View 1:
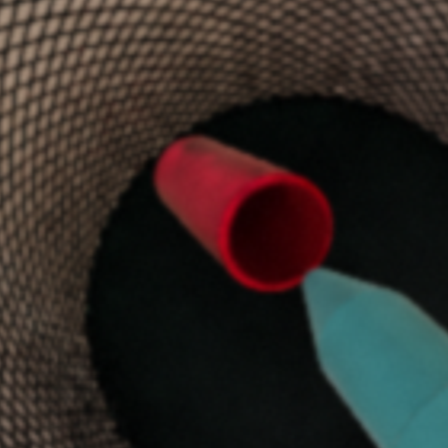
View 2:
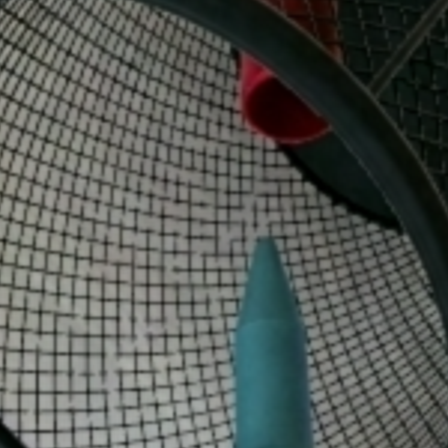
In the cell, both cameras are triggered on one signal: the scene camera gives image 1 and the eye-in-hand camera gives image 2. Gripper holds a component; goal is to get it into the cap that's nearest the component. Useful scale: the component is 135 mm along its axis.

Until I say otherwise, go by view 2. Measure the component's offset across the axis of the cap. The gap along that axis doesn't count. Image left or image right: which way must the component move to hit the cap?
Image right

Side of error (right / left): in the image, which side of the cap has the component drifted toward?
Left

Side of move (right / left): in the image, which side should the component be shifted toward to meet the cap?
Right

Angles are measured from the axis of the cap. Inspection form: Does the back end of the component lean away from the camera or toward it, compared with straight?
The back end leans 6.6° away from the camera.

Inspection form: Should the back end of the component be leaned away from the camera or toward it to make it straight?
The back end should be leaned 6.6° toward the camera.
